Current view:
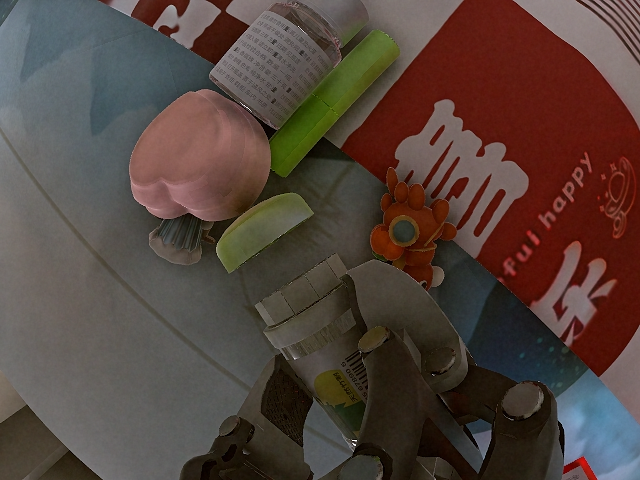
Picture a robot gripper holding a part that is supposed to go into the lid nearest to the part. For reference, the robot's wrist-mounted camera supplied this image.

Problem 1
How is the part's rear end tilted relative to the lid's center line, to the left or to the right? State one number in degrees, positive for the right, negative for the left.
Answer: -2
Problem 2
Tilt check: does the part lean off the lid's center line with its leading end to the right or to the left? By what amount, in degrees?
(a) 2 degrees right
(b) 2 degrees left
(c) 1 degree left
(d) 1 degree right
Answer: a
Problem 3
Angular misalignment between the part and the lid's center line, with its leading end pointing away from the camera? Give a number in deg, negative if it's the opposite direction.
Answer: 5
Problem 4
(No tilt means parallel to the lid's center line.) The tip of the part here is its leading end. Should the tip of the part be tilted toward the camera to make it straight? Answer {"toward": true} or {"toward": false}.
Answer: {"toward": true}
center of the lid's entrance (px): (271, 243)
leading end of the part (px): (295, 278)
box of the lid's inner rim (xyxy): [233, 217, 309, 270]
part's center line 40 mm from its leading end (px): (352, 362)
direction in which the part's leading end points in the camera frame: [-0.55, -0.84, 0.04]
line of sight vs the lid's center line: 89 degrees
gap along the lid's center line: 16.4 mm
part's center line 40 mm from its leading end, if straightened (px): (353, 357)
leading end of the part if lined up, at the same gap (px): (294, 275)
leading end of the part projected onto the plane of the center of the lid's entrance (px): (270, 243)
